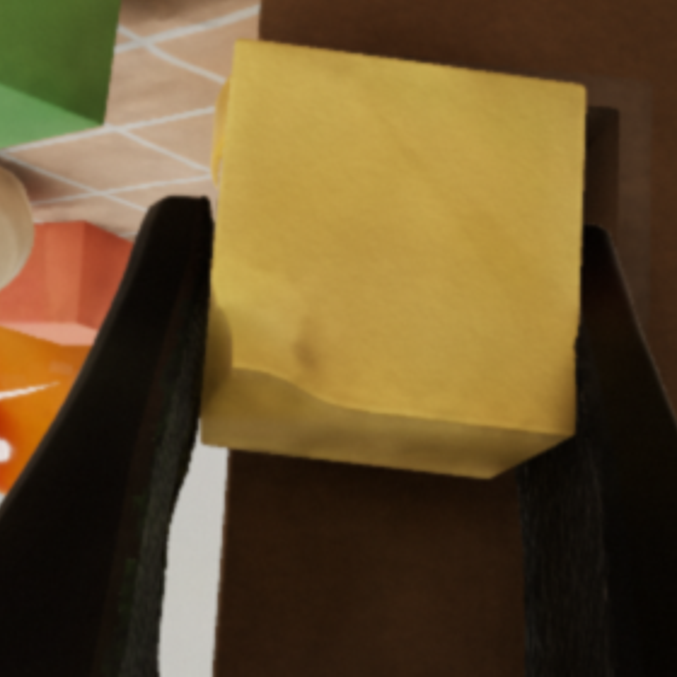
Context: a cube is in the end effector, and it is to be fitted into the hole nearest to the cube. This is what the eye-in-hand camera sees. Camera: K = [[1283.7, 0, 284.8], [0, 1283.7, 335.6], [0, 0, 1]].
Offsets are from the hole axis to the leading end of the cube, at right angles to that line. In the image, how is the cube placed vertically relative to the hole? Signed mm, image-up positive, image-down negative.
-11 mm
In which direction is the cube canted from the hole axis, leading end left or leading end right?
left
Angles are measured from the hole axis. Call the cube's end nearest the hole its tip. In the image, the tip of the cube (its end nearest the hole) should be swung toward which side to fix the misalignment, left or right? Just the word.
right
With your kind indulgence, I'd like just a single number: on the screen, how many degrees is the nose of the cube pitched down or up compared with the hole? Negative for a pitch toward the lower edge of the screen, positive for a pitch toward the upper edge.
-4°
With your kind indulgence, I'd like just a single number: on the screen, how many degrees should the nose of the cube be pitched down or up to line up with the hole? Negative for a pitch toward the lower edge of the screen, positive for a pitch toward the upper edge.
+4°
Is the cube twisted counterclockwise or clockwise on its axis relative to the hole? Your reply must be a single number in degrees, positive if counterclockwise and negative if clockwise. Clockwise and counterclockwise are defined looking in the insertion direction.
-1
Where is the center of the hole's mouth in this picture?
(471, 235)
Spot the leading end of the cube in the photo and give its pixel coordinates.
(356, 319)
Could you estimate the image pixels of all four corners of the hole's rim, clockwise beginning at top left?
(332, 81), (619, 103), (614, 395), (315, 374)
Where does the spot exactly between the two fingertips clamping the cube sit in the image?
(370, 276)
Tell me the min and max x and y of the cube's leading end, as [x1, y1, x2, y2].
[198, 165, 504, 479]
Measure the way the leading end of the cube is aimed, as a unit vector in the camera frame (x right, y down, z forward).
[-0.08, 0.23, 0.97]
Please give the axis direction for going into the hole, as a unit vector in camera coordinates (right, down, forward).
[-0.04, 0.17, 0.98]
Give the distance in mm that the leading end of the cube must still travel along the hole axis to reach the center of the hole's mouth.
5 mm
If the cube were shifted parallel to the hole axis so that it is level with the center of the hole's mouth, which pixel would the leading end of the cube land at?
(352, 326)
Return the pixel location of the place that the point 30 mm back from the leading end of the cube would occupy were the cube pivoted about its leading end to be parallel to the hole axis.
(387, 261)
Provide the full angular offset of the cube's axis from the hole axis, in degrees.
4°
